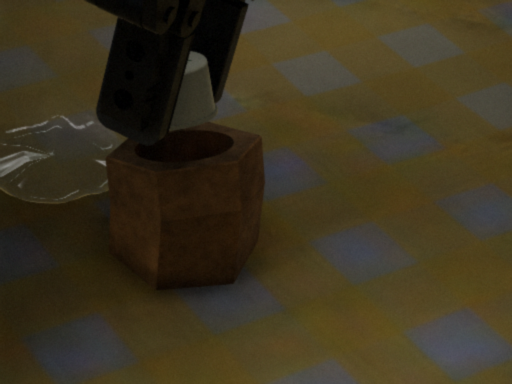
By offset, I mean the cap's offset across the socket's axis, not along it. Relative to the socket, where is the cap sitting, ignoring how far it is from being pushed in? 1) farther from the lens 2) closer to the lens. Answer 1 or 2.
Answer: 2
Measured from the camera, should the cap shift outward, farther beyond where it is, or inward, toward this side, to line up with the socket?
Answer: Outward
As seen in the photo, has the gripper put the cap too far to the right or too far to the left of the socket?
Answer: It has put it too far to the left.
